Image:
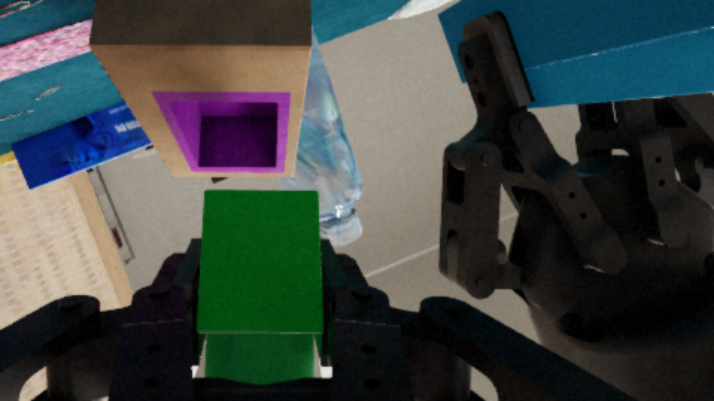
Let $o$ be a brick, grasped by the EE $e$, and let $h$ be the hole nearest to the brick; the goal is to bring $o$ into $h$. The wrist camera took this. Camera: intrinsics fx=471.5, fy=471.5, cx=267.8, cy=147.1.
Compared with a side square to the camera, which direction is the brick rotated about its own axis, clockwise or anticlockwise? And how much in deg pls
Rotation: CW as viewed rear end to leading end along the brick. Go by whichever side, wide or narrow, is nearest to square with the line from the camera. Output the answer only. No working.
0°
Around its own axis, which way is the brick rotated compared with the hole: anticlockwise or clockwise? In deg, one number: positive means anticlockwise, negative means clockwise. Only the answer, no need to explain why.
-2
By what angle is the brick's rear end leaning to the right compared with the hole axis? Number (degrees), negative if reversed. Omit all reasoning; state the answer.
0
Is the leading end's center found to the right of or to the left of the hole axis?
Right
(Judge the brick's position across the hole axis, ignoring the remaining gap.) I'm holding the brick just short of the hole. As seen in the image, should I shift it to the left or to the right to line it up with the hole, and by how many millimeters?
To the left, 11.2 mm
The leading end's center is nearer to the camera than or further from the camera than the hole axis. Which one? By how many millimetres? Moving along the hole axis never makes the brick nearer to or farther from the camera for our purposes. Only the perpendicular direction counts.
Nearer, 19.5 mm
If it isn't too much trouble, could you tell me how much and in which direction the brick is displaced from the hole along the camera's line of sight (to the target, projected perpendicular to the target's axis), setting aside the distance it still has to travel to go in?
19.5 mm toward the camera
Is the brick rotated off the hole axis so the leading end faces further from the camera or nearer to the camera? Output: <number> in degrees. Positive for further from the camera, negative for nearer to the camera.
0
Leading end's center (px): [260, 215]
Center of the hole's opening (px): [231, 140]
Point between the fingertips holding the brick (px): [260, 275]
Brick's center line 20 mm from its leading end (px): [260, 278]
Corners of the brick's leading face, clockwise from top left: [203, 189], [318, 190], [299, 233], [220, 233]
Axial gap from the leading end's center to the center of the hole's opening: 34.1 mm
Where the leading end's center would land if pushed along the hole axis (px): [262, 120]
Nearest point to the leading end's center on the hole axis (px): [228, 226]
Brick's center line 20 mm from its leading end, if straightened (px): [259, 278]
